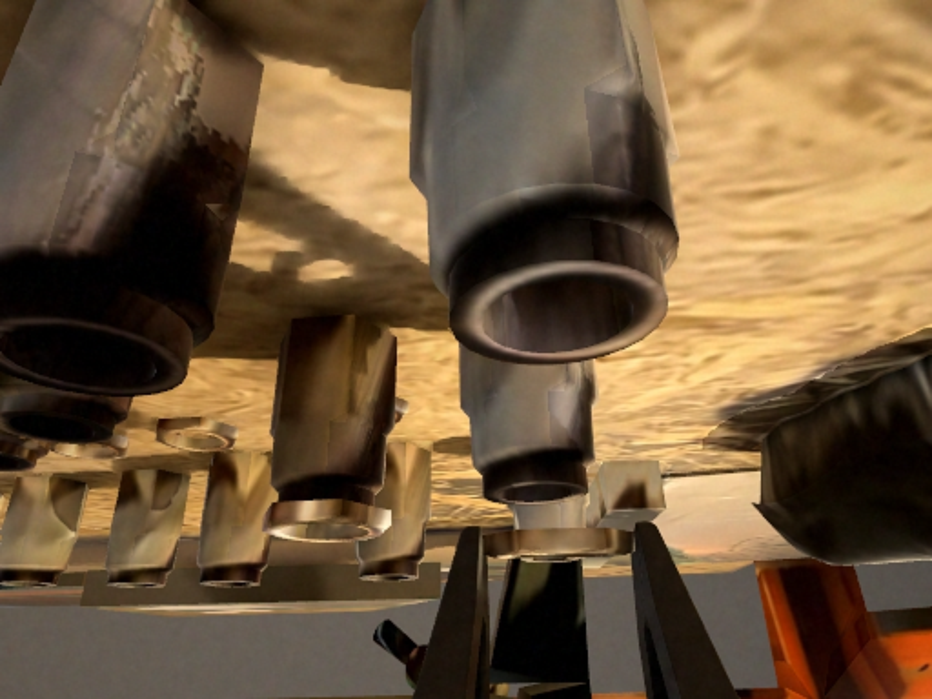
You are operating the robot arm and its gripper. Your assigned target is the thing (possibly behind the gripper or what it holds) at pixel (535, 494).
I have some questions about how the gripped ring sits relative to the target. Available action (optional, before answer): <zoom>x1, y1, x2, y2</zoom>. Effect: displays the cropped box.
<zoom>430, 380, 700, 650</zoom>
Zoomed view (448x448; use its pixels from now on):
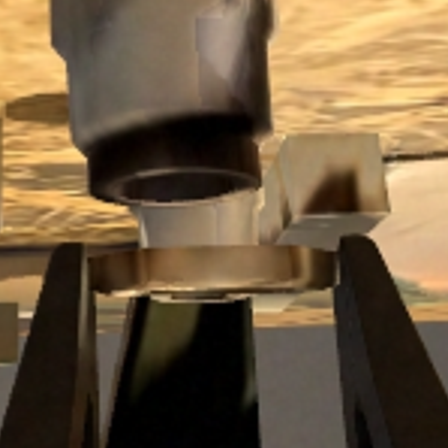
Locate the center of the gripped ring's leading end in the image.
x=210, y=255
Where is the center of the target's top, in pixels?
x=174, y=189
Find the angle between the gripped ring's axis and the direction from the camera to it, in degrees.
86
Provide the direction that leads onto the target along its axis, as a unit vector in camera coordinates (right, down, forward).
[-0.02, -0.90, 0.44]
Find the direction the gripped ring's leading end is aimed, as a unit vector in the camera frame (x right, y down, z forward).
[-0.02, -0.94, 0.35]
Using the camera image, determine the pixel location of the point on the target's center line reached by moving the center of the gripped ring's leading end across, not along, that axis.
x=179, y=263
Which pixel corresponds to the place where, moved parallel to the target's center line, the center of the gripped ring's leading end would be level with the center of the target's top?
x=204, y=178
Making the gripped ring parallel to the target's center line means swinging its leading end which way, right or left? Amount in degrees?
1° left
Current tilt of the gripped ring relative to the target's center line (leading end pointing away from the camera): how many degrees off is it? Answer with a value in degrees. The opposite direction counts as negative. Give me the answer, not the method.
-5
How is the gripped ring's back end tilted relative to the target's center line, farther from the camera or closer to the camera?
farther
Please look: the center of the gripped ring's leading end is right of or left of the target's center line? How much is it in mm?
3.6 mm right
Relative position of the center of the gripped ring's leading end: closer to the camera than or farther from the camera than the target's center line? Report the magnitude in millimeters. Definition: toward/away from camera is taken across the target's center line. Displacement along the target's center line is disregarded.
4.7 mm closer
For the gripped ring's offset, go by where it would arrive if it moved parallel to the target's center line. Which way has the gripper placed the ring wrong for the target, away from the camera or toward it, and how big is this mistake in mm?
Toward the camera, 4.7 mm.
